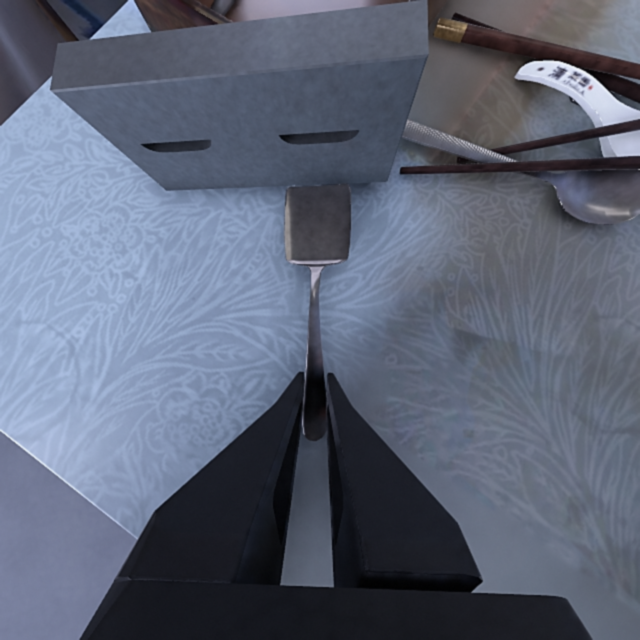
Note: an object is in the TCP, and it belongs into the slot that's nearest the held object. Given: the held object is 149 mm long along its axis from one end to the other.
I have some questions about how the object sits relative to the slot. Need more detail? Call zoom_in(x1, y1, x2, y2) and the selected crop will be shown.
zoom_in(140, 90, 530, 480)
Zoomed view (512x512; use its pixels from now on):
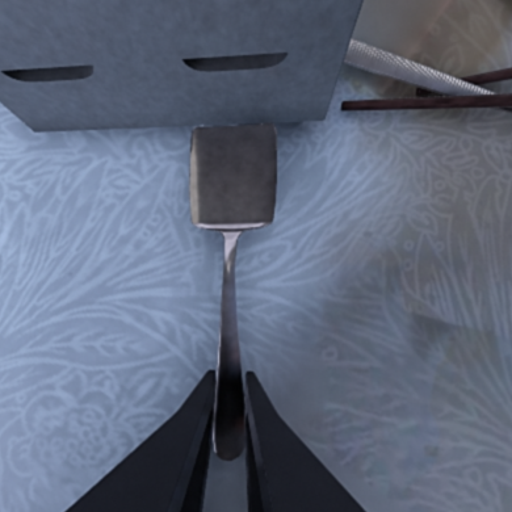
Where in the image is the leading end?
(233, 125)
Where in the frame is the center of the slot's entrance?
(234, 63)
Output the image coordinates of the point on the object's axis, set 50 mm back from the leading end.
(232, 230)
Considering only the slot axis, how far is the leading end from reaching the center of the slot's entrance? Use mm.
13 mm
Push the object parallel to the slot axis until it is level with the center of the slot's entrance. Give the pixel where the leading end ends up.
(234, 99)
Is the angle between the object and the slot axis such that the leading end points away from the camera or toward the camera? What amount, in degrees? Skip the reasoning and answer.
Away, 1°
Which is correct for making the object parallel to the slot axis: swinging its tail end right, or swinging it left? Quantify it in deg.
Left, 1°
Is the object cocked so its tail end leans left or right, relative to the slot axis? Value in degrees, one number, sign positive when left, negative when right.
-1
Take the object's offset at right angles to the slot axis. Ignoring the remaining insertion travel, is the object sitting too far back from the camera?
Yes.
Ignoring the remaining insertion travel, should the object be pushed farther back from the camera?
No.
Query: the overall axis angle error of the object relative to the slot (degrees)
1°
